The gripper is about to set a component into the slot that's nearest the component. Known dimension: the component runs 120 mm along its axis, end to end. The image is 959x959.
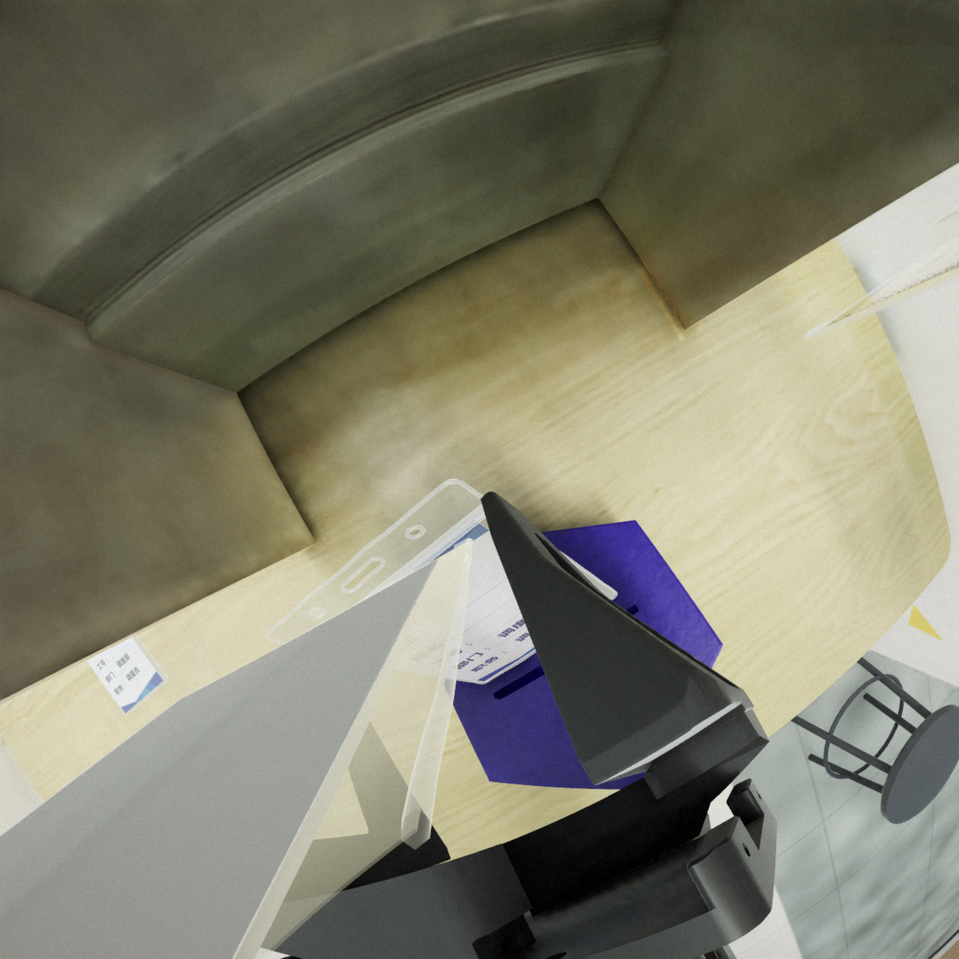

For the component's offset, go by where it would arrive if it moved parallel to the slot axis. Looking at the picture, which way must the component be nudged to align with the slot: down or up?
Down

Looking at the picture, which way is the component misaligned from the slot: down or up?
Up

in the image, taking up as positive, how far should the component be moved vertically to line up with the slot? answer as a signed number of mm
-4 mm

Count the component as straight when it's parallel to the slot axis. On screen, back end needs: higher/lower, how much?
Lower, 2°

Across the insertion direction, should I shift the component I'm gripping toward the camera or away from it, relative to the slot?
I should shift it toward the camera.

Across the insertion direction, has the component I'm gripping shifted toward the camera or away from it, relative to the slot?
It has shifted away from the camera.

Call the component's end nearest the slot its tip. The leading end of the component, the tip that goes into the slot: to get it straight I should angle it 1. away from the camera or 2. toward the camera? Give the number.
1
